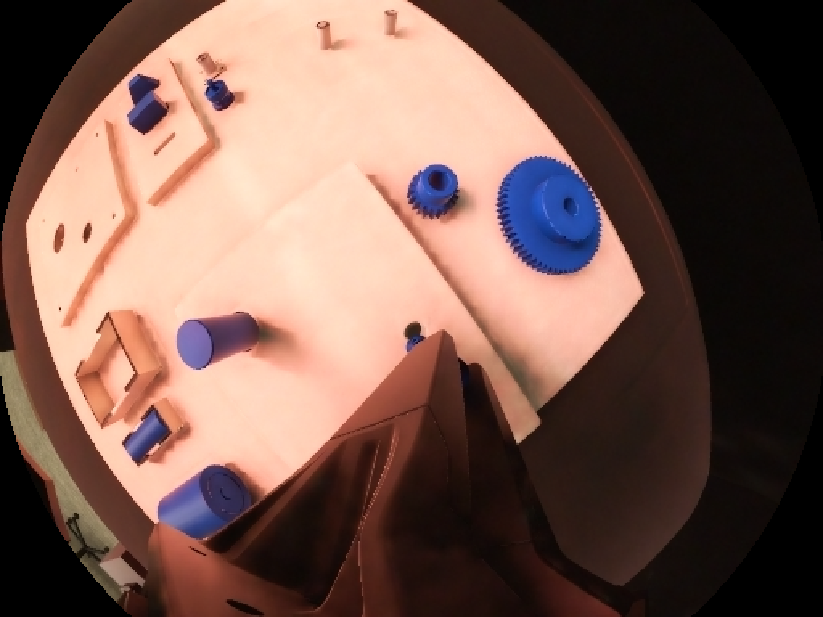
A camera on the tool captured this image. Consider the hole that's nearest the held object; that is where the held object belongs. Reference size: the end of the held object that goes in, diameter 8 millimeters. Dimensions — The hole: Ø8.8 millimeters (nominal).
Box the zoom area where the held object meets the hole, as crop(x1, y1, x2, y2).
crop(330, 270, 500, 440)
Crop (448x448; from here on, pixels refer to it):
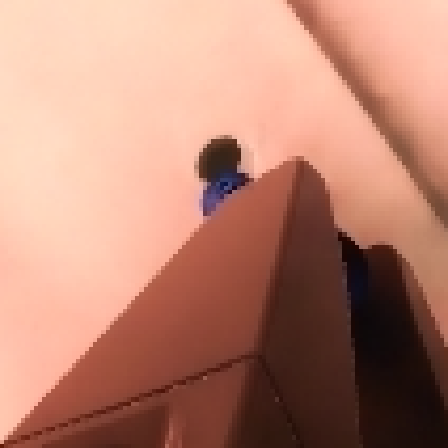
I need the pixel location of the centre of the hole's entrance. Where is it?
x=226, y=166
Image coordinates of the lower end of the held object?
x=229, y=198
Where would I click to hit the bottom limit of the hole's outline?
x=226, y=195
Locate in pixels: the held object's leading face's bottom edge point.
x=227, y=227
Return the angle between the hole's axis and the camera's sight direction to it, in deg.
10°
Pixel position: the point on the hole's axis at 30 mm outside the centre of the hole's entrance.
x=262, y=198
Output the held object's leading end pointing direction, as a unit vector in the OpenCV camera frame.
[-0.29, -0.21, 0.93]
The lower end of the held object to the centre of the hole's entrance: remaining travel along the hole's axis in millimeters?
Hard to tell from nearly end-on: about 9 to 21 mm. A look from the side would help.
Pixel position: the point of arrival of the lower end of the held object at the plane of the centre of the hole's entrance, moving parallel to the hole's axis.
x=216, y=182
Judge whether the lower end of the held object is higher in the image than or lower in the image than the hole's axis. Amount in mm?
lower, 2.5 mm
